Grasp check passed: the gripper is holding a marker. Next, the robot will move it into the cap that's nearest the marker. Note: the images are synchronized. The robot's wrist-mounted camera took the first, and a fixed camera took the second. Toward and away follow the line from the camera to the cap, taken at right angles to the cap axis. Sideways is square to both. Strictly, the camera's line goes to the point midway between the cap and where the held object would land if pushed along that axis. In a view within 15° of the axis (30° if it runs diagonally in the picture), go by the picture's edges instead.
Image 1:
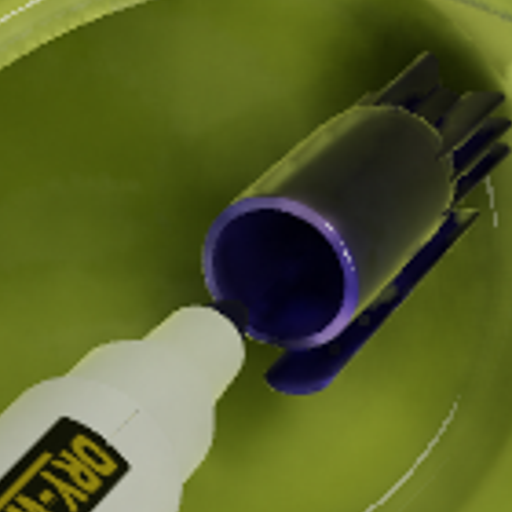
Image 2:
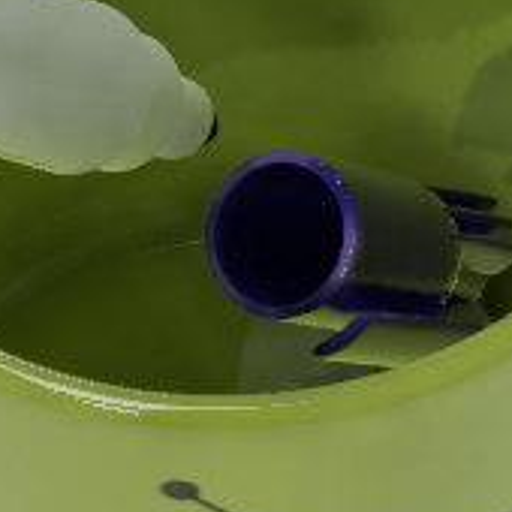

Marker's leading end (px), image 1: (239, 307)
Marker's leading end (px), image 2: (210, 129)
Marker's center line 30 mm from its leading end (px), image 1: (81, 474)
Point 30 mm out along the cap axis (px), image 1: (121, 423)
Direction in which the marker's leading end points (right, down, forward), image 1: [0.55, -0.48, 0.68]

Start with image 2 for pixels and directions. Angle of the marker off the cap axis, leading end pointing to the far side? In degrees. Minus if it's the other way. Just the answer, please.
2.0

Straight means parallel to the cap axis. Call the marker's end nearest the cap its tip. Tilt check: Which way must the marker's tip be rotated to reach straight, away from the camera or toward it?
The tip must be rotated 2.0° toward the camera.
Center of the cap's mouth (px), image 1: (277, 274)
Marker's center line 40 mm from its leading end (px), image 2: (15, 68)
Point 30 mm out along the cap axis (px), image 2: (128, 204)

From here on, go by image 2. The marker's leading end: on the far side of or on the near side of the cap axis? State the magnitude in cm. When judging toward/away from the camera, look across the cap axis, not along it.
Near side, 0.03 cm
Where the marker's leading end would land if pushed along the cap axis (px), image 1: (329, 221)
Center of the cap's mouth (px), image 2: (279, 234)
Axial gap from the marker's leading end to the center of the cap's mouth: 1.80 cm
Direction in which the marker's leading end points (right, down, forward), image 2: [0.40, 0.14, 0.91]

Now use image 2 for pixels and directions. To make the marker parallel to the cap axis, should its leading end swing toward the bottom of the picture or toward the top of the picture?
Up

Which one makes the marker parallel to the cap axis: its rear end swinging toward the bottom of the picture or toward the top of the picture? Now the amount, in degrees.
Down, 2.1°
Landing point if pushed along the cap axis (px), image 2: (299, 148)

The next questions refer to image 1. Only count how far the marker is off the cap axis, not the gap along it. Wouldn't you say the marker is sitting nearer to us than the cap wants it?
Yes
